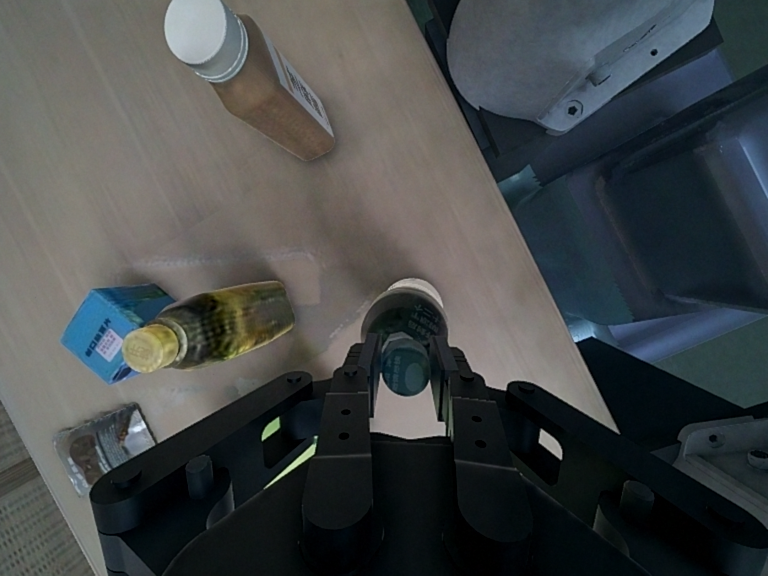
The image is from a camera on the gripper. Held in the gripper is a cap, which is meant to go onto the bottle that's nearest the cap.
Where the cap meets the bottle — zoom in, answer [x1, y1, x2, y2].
[360, 290, 460, 390]
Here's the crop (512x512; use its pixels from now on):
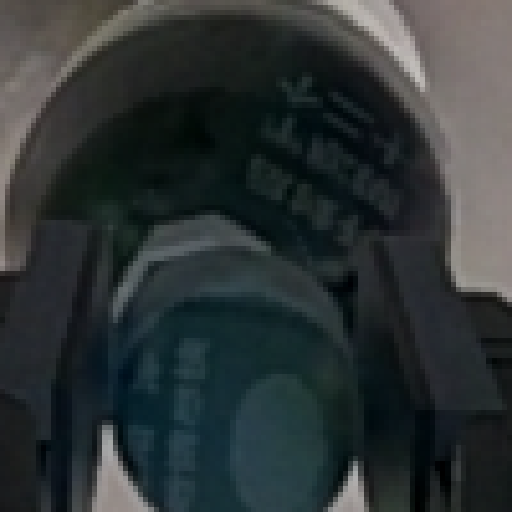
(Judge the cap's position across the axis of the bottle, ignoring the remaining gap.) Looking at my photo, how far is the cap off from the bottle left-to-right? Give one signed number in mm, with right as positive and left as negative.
+5 mm
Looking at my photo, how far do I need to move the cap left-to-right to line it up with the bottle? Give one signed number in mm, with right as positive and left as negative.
-5 mm
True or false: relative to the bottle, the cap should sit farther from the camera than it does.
True
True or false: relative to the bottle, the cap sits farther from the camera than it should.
False
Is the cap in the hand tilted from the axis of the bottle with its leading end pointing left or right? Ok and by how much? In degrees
left, 6°
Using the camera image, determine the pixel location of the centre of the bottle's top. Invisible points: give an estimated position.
[195, 321]
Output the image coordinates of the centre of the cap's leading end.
[230, 365]
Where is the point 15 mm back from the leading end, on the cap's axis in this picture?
[235, 426]
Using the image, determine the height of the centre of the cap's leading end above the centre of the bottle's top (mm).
28 mm
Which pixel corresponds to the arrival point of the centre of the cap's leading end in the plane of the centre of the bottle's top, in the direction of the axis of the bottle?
[247, 286]
